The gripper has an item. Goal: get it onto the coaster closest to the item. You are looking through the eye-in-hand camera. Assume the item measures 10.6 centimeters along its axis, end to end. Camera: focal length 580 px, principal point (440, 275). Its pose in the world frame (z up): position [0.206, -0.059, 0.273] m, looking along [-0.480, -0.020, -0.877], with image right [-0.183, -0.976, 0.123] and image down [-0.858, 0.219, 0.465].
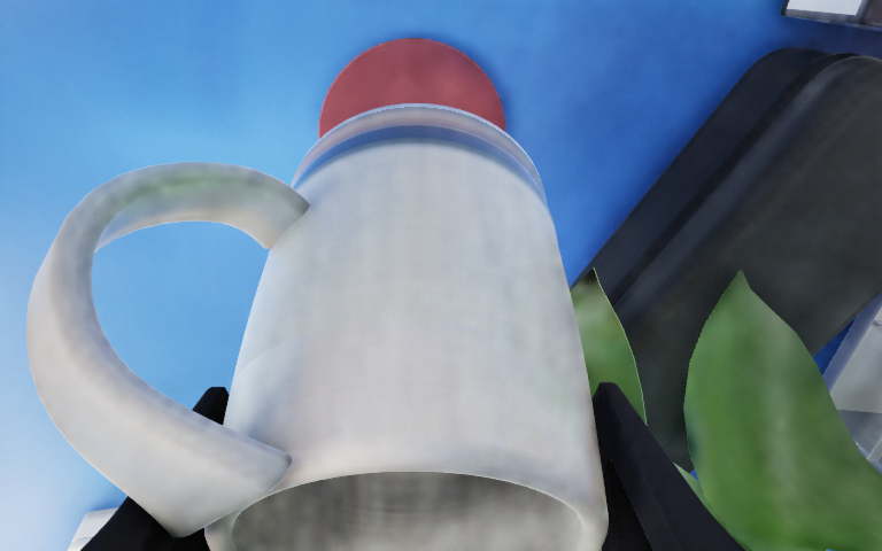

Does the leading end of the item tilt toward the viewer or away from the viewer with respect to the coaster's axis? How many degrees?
13° toward
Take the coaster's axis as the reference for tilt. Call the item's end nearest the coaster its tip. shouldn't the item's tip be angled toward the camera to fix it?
no
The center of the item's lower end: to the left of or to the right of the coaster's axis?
Left
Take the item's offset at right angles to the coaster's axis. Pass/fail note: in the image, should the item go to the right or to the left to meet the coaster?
To the right
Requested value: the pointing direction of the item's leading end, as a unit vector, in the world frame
[0.23, -0.14, -0.96]
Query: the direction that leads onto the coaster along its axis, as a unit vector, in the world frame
[0.00, 0.00, -1.00]
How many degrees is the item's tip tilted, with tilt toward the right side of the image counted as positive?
8°
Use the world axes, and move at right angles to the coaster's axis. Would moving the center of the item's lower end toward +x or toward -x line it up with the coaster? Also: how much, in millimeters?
1.3 mm -x
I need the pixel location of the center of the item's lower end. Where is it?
(418, 222)
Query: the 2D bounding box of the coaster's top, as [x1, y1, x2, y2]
[318, 38, 506, 225]
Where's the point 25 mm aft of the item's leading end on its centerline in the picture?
(417, 275)
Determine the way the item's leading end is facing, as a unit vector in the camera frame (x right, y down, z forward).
[-0.03, -0.67, 0.74]
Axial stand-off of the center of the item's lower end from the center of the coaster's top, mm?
100.9 mm
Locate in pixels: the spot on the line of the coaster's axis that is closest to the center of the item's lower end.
(440, 221)
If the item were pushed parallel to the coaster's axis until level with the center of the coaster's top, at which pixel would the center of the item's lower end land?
(399, 139)
